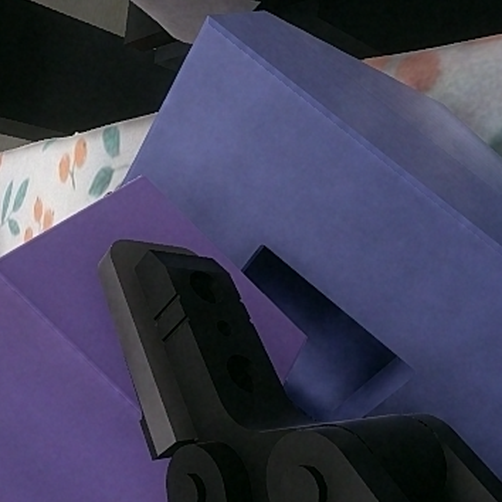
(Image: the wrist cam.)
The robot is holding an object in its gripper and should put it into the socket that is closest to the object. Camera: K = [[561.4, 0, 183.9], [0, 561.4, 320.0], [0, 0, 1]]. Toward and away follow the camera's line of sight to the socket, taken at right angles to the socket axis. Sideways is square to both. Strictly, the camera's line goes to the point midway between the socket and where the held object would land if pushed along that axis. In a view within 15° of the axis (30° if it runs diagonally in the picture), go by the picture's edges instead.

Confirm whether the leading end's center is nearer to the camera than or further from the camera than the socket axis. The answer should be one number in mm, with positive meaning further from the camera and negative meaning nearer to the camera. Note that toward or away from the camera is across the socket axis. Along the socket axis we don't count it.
-9
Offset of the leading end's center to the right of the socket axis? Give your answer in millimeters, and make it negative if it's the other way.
-32
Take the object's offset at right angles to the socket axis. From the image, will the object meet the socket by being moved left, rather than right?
No
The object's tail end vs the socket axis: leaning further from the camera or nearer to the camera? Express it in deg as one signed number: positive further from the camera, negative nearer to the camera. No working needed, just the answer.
0
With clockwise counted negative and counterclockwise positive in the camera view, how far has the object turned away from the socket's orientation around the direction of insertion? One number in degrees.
-6°
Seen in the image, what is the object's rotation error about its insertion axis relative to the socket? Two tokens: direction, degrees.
clockwise 6
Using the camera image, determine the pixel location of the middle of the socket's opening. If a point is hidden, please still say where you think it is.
(281, 367)
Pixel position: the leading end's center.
(165, 321)
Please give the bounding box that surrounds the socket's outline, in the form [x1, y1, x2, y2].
[169, 243, 421, 468]
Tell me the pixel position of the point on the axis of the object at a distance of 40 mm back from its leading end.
(71, 419)
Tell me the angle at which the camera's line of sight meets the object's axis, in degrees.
41 degrees
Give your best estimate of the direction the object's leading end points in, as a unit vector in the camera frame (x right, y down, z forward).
[0.43, -0.47, 0.78]
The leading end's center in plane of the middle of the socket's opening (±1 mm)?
no
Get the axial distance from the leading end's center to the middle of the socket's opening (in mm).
26 mm
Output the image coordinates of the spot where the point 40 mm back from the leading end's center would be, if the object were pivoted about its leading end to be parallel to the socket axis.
(67, 416)
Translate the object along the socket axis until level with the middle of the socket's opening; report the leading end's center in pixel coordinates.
(208, 280)
